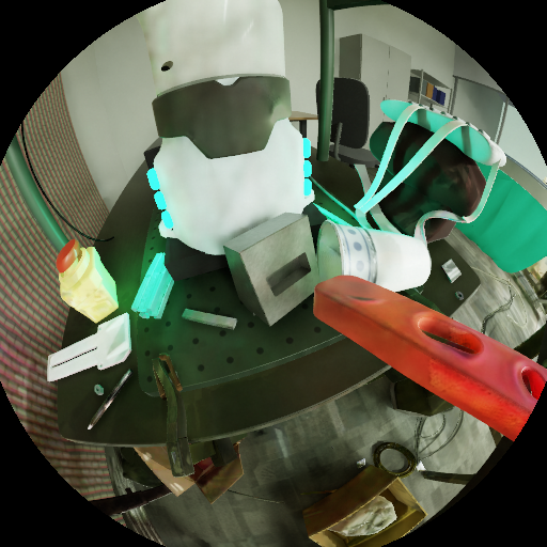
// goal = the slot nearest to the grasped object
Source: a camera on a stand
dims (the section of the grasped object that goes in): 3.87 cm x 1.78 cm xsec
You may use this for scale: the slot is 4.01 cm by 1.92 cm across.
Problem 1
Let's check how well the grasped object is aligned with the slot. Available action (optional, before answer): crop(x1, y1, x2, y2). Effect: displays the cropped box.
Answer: crop(180, 130, 500, 450)
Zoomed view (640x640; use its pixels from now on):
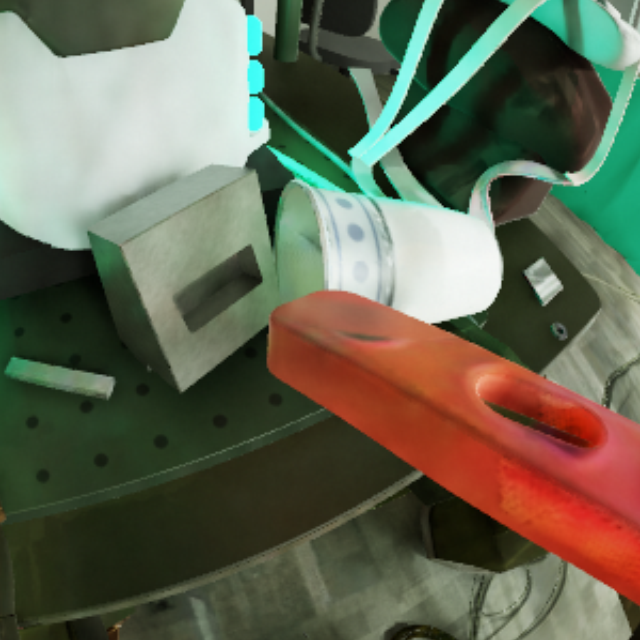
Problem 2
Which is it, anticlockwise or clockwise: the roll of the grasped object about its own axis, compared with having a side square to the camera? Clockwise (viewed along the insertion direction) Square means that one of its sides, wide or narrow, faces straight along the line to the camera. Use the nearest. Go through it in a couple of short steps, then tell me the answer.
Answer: Across its leading end, its midline runs from [291, 346] to [299, 295]
Square to the camera, that would run from [282, 347] to [308, 295]
So it's rolled about 33° anticlockwise
So: Anticlockwise
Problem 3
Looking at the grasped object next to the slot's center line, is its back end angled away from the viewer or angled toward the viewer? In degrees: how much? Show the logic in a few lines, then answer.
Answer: If it were straight, the grasped object would be seen about 57° from end-on
It's seen about 57° from end-on
Its back end leans 57 - 57 = 0°
So: 0°
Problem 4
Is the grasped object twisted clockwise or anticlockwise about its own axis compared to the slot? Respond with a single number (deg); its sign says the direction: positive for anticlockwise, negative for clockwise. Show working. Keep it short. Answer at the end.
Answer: Across its leading end, its midline runs from [291, 346] to [299, 295]
Matched to the slot, that would run from [297, 342] to [292, 298]
So it's rolled about 19° clockwise
So: -19
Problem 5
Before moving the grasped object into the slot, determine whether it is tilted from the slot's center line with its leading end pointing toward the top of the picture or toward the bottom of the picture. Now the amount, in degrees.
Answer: 1° up
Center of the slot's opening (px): [221, 288]
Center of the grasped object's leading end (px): [295, 321]
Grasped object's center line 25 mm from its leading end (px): [362, 355]
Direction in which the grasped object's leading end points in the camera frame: [-0.58, -0.33, 0.75]
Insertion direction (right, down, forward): [-0.59, -0.30, 0.75]
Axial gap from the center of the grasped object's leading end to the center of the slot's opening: 34.9 mm
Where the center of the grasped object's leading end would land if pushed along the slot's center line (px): [222, 286]
